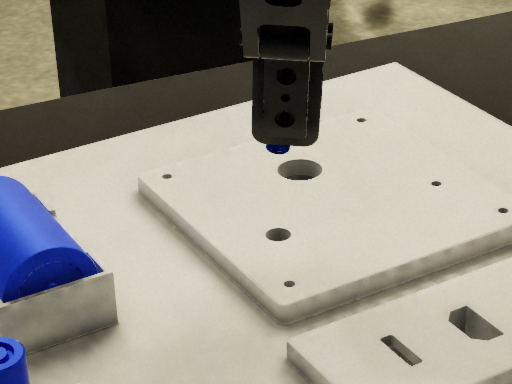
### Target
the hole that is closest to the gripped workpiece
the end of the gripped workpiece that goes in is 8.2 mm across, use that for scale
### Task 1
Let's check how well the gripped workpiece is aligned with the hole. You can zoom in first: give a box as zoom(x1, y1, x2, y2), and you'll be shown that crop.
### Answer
zoom(170, 110, 320, 260)
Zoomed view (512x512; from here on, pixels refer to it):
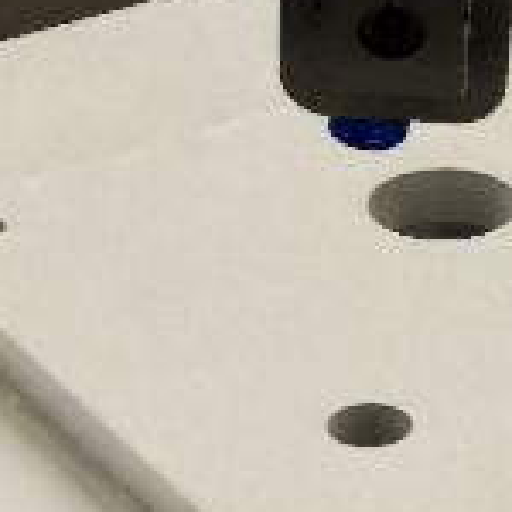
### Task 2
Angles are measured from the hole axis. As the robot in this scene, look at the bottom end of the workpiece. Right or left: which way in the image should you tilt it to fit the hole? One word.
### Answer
right
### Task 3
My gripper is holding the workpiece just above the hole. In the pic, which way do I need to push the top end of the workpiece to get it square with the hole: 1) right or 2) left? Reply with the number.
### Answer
2
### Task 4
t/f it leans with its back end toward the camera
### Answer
true
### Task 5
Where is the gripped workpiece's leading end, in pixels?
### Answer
(367, 129)
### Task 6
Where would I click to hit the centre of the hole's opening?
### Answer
(369, 424)
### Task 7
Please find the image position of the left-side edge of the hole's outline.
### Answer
(326, 425)
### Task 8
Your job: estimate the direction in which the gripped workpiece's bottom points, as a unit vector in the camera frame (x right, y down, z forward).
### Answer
[-0.14, 0.80, 0.58]
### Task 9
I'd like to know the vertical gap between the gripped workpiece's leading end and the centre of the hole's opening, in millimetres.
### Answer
33.7 mm
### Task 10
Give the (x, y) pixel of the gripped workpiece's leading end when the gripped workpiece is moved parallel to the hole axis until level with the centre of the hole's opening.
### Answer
(373, 420)
